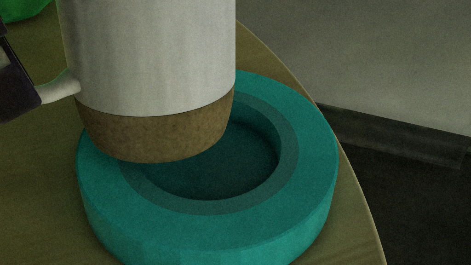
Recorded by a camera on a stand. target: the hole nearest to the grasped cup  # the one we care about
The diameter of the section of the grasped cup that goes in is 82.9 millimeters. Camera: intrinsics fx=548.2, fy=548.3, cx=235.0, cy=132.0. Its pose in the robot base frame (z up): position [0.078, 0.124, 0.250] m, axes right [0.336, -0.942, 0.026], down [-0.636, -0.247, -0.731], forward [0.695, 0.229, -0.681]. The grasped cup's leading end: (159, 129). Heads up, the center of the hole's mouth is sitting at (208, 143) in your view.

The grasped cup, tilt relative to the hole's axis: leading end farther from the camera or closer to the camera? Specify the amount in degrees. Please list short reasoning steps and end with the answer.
If it were straight, the grasped cup would be seen about 48° from end-on
It's seen about 61° from end-on
Its top leans 61 - 48 = 13° farther from the camera, so its leading end points closer to the camera
So: 13° closer

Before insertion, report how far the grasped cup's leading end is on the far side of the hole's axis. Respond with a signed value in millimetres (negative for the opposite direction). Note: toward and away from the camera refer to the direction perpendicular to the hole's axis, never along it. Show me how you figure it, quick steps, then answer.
Leading end at (159, 129), hole at (208, 143)
Gap along the axis ≈ 9.8 mm
Pushed straight in, it lands at (160, 141)
Its miss has a component of 4.7 px farther from the camera
Scale that way ≈ 1.21 px/mm
Offset = 4.7 / 1.21 = 3.9 mm
So: 3.9

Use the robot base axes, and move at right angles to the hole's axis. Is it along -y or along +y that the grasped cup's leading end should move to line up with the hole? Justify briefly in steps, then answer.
Move right ≈ 27.4 mm, along [0.43, -0.90, 0.00]
Move farther from the camera ≈ -3.9 mm, along [0.90, 0.43, 0.00]
y: 27.4 × -0.9 + -3.9 × 0.43 = -26.3 mm
So: -y

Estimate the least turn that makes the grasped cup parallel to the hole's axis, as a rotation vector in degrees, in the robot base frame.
[6, -12, 0]

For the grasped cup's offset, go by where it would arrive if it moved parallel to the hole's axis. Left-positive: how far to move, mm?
-27.4 mm

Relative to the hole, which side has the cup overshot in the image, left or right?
Left

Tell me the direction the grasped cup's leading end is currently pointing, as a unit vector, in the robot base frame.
[-0.21, -0.11, -0.97]

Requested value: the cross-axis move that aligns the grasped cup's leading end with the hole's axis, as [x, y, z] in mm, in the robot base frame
[8.3, -26.4, 0.0]
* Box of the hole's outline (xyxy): [134, 97, 281, 199]
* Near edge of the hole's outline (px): (213, 200)
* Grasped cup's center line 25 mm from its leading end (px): (155, 88)
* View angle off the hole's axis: 46°
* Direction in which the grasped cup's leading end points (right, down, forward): [0.01, 0.87, 0.49]
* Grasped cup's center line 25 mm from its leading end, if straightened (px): (155, 94)
